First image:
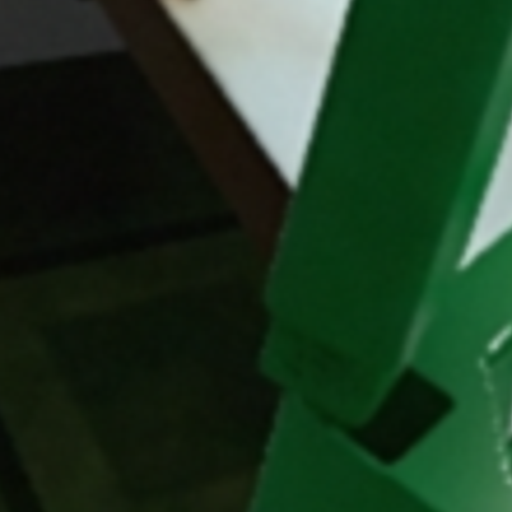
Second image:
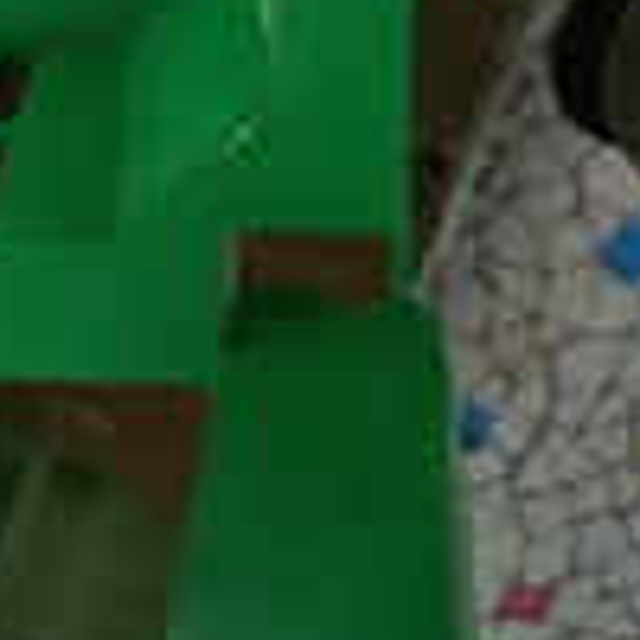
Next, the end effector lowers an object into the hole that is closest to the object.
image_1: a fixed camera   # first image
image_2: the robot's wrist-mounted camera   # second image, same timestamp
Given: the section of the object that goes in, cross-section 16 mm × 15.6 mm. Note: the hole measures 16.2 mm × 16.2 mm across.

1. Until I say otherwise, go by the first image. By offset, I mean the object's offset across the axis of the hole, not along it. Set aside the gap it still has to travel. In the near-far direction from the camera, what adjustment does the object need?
Move it farther from the camera.
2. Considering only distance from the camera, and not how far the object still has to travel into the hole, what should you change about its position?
Move it farther from the camera
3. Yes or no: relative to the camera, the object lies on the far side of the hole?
No
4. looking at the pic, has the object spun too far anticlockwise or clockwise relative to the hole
anticlockwise
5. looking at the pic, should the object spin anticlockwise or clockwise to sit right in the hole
clockwise
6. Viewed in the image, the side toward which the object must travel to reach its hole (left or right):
Right
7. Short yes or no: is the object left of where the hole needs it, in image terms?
Yes
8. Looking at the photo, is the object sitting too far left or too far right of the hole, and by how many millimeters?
Too far left, 6.5 mm
